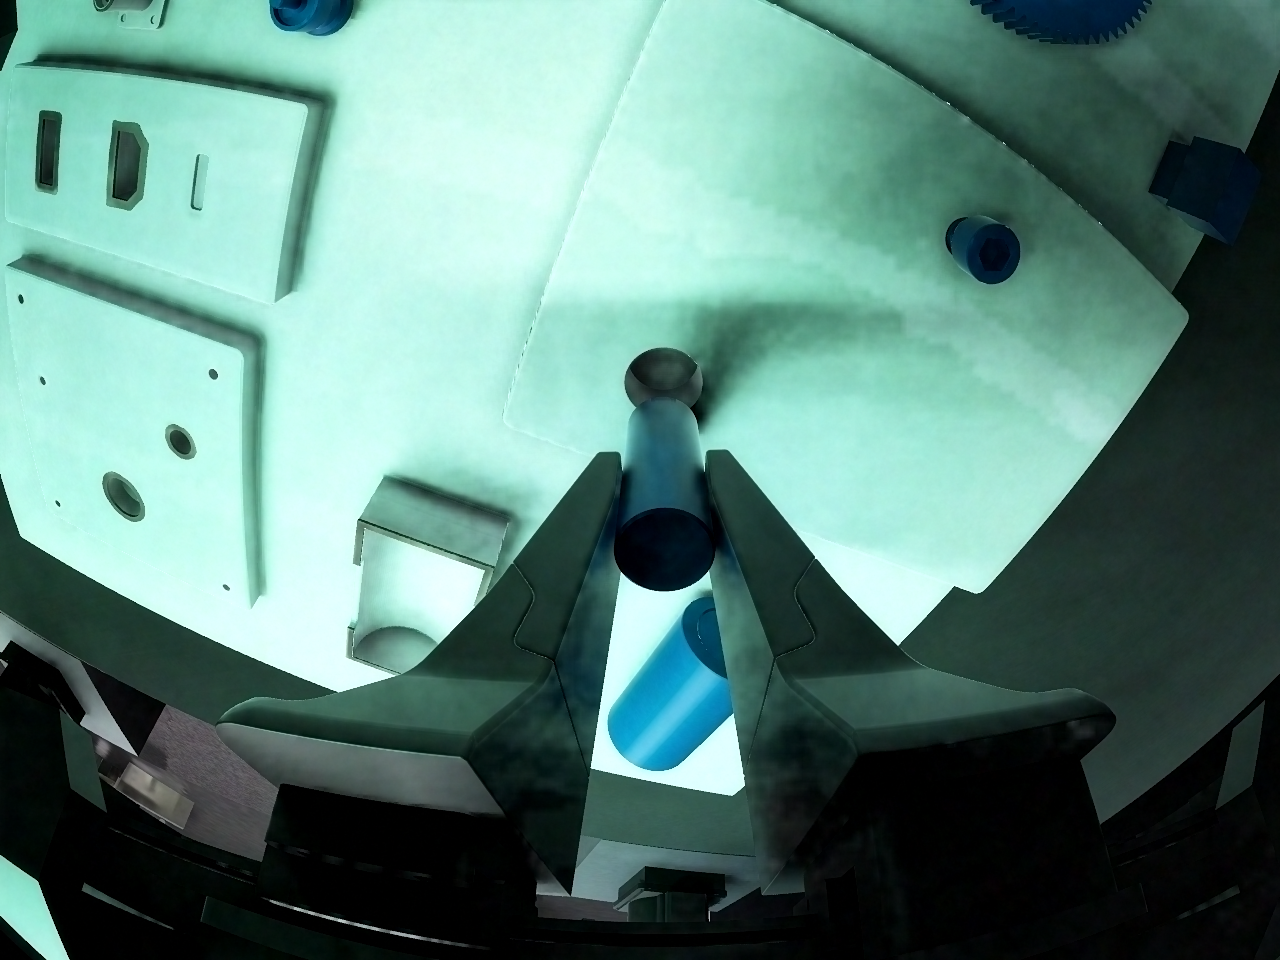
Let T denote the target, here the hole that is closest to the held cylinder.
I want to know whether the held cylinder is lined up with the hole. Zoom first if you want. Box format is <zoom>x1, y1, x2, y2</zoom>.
<zoom>460, 230, 870, 640</zoom>
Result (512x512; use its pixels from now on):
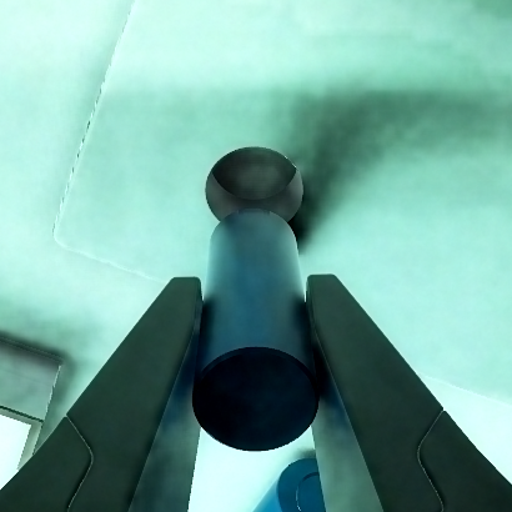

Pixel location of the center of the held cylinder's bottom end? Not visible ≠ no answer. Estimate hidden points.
x=252, y=248

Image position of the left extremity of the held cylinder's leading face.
x=209, y=248

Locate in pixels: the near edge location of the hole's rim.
x=253, y=146

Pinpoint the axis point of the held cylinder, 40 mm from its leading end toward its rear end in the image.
x=255, y=365

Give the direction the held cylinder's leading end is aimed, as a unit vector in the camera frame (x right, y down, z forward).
[0.03, -0.46, 0.89]

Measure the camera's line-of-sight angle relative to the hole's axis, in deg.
26.1 deg

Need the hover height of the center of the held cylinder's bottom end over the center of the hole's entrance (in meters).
0.0016 m

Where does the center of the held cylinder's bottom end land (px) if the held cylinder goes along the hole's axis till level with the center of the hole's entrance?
x=252, y=244

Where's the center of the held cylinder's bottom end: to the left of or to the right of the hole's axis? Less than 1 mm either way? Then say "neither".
neither

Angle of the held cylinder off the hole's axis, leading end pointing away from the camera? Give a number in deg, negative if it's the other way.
7.5

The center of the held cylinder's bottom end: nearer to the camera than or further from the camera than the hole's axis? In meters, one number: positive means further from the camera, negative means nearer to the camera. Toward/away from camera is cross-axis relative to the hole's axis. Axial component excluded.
0.0105

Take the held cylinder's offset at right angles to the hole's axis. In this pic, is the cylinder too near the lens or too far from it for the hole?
Too far
